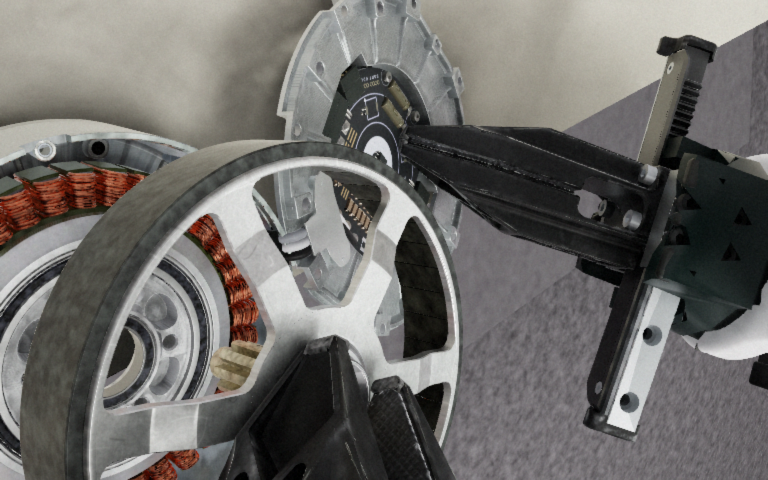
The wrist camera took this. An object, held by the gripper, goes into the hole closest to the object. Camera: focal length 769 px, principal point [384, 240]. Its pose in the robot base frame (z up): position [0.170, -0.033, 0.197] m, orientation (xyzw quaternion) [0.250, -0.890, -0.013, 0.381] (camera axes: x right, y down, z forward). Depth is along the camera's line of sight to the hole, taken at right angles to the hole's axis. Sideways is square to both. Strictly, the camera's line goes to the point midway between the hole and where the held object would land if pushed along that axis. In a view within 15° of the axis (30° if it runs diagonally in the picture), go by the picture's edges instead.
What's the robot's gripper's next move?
Tilt the object's back end 7° toward the bottom of the picture, pivoting on its leading end. Move the object 12.5 mm toward the bottom of the picture and 5.8 mm to the near side. Then push it straight in.
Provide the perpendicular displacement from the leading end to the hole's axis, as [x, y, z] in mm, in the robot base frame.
[7.9, 11.3, 0.0]
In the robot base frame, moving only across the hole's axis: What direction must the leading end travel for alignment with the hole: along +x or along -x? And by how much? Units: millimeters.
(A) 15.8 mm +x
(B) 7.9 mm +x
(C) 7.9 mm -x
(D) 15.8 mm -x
B
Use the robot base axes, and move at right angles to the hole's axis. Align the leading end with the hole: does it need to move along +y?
yes
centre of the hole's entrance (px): [108, 362]
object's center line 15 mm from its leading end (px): [272, 379]
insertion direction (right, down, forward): [-0.67, -0.21, 0.71]
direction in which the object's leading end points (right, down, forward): [-0.73, -0.10, 0.67]
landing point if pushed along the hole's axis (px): [166, 326]
